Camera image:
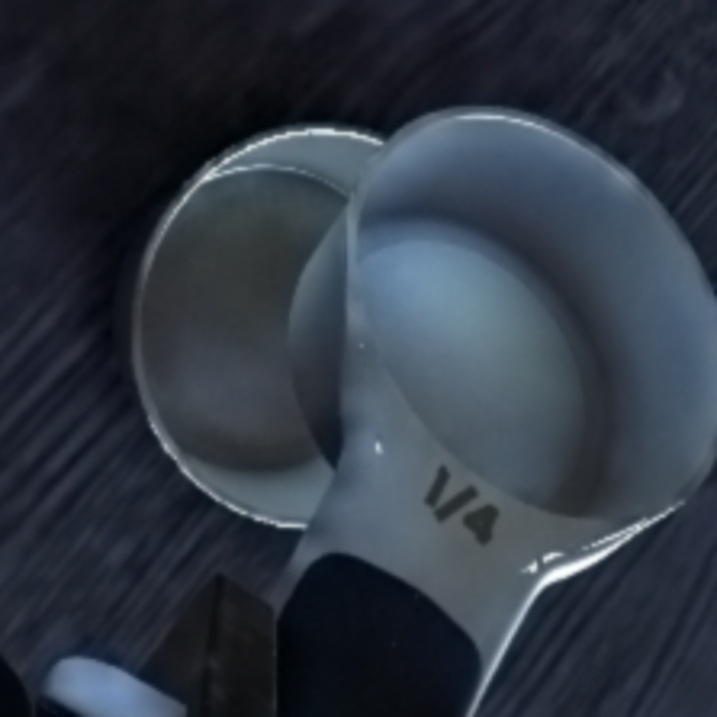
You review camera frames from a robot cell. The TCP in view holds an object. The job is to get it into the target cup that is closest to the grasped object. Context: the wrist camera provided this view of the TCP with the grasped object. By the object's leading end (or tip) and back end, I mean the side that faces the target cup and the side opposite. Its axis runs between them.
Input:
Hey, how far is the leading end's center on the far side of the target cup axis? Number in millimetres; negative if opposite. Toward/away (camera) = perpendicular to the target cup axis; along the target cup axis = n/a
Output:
9
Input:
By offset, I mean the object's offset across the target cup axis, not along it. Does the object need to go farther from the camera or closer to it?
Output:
Closer to the camera, by 9 mm.
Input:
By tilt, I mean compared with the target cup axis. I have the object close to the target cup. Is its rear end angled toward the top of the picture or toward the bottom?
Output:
Top
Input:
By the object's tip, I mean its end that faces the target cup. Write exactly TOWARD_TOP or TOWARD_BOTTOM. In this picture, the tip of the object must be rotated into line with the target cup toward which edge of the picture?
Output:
TOWARD_TOP
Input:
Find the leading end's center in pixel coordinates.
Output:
[458, 377]
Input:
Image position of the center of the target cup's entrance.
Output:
[329, 327]
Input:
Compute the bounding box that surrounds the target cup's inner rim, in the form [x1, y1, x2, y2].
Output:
[140, 132, 495, 518]
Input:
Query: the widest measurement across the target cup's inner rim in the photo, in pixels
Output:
386 px
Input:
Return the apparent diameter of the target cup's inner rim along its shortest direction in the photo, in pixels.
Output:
351 px
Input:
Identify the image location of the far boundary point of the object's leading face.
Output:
[607, 399]
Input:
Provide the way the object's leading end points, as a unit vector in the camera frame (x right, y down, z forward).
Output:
[-0.49, 0.41, 0.77]
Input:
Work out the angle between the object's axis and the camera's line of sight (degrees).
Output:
40°
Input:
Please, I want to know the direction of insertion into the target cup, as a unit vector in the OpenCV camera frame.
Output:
[-0.48, -0.06, 0.88]
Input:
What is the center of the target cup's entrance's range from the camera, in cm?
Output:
19.2 cm
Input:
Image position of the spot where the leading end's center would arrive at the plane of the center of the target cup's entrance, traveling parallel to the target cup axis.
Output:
[373, 362]
